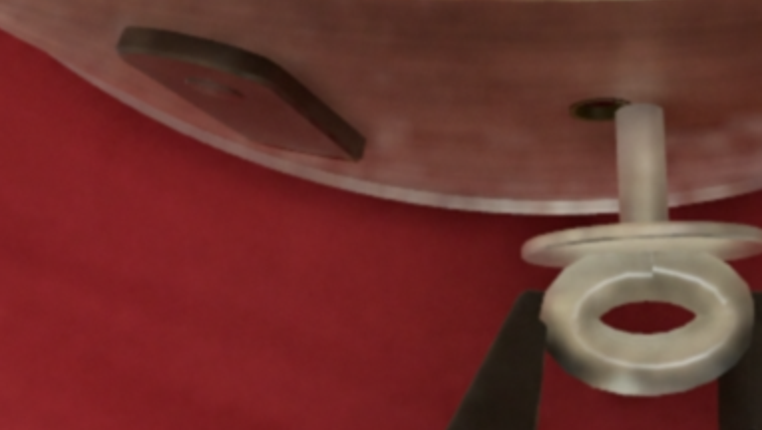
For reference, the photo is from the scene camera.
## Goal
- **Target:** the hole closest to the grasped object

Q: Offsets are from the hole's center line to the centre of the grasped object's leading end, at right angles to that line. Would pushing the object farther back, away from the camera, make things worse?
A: No

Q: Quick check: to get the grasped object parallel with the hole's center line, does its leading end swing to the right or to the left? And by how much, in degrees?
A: Left, 1 deg

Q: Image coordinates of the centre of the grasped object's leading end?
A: (639, 111)

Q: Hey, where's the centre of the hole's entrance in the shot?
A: (601, 112)

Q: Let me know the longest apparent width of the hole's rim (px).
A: 52 px

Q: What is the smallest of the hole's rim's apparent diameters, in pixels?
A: 17 px

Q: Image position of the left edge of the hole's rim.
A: (574, 113)

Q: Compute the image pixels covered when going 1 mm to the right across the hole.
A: 8.3

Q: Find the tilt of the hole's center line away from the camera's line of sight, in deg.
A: 71 deg

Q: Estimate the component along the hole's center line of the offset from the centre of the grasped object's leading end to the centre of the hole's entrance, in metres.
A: 0.0013 m

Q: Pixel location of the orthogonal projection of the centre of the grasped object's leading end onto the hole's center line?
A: (601, 122)

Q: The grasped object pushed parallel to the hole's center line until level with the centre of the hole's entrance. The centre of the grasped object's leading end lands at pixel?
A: (638, 100)

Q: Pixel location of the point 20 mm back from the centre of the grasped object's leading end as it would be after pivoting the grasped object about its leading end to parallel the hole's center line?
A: (650, 285)
